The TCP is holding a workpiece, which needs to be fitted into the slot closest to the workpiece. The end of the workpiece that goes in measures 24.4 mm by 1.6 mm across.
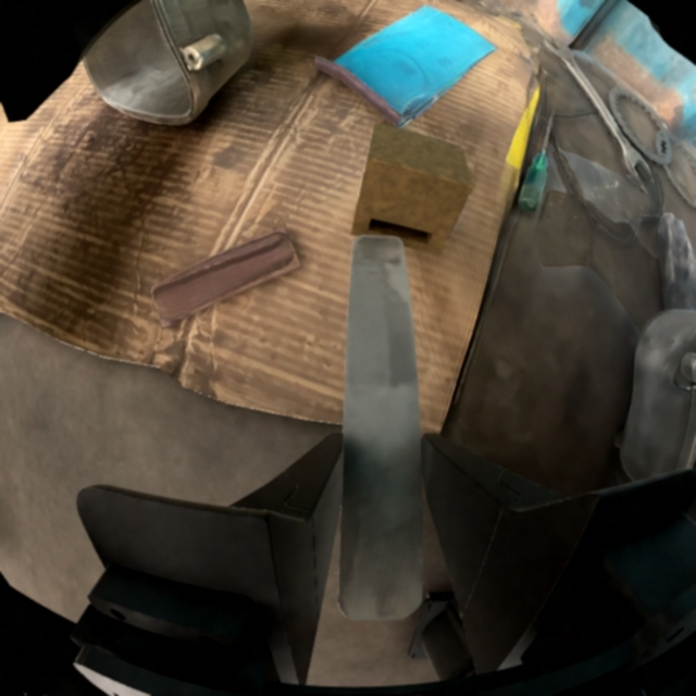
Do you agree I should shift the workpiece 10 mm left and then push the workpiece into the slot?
No. That move goes the wrong way. Tilt the workpiece's rear end 6 degrees left and 4 degrees toward the camera, pivoting on its leading end. Roll it 8 degrees clockwise, as seen from its rear end. Shift the workpiece 10 mm right. Then push it straight in.
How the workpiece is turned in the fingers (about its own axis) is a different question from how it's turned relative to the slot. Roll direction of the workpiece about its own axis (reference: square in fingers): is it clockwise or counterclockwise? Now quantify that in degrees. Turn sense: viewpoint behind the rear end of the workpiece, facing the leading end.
0 degrees
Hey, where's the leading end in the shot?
x=378, y=236
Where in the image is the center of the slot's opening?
x=400, y=231
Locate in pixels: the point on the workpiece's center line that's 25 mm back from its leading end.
x=380, y=277
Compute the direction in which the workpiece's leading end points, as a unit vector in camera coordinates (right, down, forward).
[0.03, -0.88, 0.47]
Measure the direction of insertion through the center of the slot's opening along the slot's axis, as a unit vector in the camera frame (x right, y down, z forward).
[0.13, -0.84, 0.52]
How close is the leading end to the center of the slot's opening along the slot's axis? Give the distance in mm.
4 mm
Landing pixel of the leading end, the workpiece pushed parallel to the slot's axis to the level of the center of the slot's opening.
x=379, y=231
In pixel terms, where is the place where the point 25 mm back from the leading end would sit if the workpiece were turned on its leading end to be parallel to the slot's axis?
x=373, y=274
